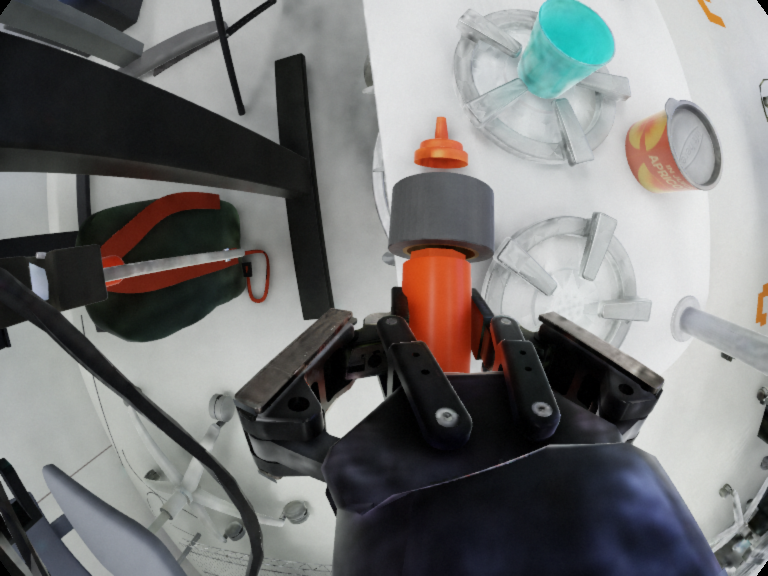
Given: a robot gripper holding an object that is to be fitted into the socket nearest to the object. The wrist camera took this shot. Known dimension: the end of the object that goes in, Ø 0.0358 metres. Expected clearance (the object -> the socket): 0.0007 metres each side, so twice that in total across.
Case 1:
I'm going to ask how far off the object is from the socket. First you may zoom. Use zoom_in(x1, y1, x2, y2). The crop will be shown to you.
zoom_in(320, 200, 530, 410)
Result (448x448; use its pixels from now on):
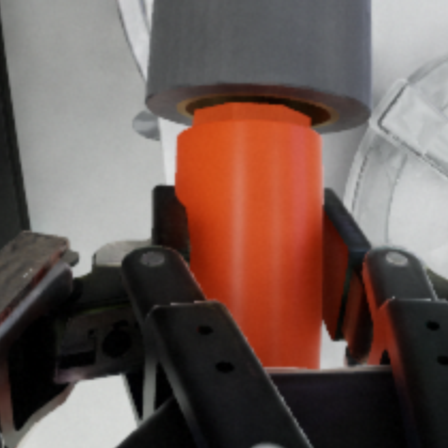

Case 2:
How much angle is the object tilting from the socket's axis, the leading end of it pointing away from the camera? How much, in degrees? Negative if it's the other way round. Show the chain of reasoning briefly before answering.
If it were straight, the object would be seen about 78° from end-on
It's seen about 74° from end-on
Its tail end leans 78 - 74 = 4° towards the camera, so its leading end points away from the camera
Answer: +4

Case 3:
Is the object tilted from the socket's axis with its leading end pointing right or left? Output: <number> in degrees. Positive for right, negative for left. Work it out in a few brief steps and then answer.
Leading end at (249, 120)
30 mm back along its center line: (246, 243)
If it were straight, that would be at (242, 244)
The difference has a component of 3.8 px right
At about 4.21 px/mm, that's 3.8 / 4.21 = 0.9 mm
Its tail end leans asin(0.9 / 30) = 2° that way, so its leading end points left
Answer: -2

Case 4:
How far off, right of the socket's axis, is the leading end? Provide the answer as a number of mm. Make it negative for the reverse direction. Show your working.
Leading end at (249, 120), socket at (257, 113)
Gap along the axis ≈ 3.5 mm
Pushed straight in, it lands at (250, 106)
Its miss has a component of 7.7 px left
Scale that way ≈ 4.0 px/mm
Offset = 7.7 / 4.0 = 1.9 mm
Answer: -1.9
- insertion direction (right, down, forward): [0.08, -0.99, 0.11]
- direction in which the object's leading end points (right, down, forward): [0.06, -0.98, 0.18]
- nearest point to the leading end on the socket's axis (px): (257, 127)
